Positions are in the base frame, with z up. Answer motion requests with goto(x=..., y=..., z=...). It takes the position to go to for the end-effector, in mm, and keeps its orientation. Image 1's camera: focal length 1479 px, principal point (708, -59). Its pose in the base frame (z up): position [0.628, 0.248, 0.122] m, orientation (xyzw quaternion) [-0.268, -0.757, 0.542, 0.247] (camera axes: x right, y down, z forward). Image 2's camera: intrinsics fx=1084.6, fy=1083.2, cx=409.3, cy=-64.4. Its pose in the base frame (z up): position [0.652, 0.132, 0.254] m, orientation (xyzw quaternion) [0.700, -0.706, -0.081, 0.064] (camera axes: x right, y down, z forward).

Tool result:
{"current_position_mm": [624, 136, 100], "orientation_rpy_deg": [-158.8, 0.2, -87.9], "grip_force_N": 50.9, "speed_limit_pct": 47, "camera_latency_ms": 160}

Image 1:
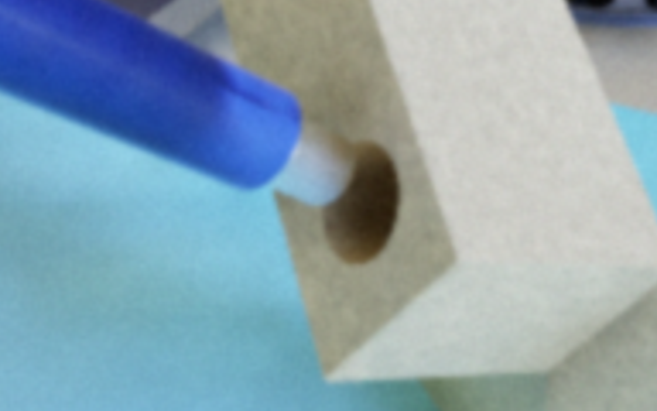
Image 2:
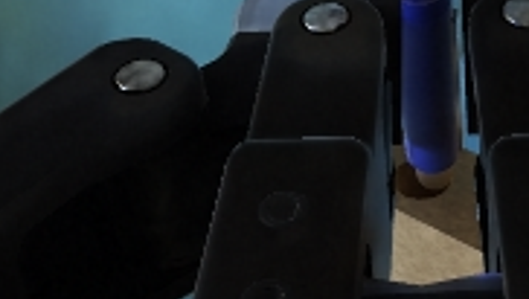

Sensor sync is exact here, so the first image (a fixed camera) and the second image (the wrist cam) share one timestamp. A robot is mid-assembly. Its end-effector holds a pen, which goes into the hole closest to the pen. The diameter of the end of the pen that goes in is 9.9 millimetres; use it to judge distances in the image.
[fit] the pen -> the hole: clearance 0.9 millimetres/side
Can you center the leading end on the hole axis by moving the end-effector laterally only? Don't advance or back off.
goto(x=624, y=139, z=98)
